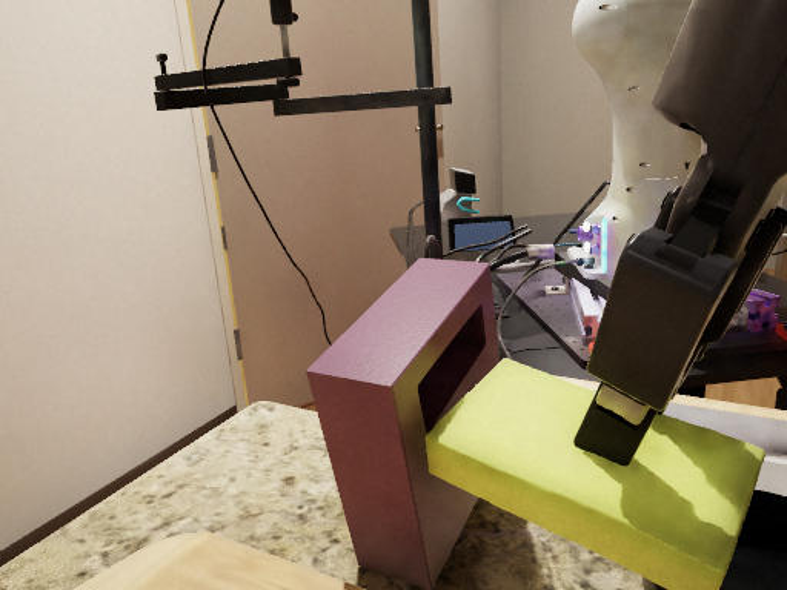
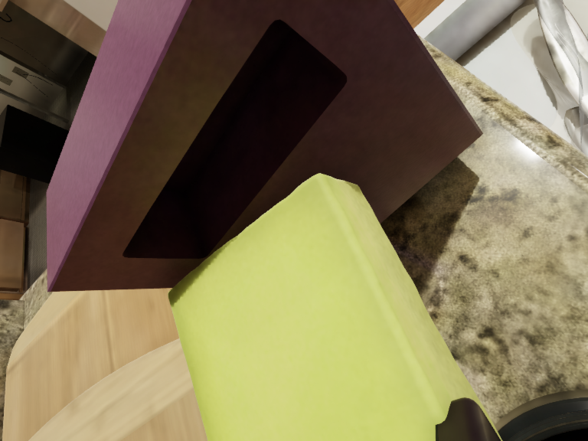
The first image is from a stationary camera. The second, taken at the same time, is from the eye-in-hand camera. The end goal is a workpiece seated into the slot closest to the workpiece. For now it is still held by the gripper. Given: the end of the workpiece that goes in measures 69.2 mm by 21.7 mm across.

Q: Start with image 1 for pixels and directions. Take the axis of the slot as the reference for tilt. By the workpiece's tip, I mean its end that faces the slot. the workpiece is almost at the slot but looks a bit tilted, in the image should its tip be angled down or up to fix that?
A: its tip should be angled down.

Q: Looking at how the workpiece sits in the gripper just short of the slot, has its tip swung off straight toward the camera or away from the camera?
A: Its tip has swung 3° away from the camera.

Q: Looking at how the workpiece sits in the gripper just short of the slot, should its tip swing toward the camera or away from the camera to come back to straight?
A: Its tip should swing 3° toward the camera.

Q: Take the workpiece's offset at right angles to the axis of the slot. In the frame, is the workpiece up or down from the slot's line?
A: It's down from the line in the frame.

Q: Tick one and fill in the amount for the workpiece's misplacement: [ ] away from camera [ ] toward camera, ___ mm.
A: Toward camera, 1.4 mm

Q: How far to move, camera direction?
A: 1.4 mm away from the camera.

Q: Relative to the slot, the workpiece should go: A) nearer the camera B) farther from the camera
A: B
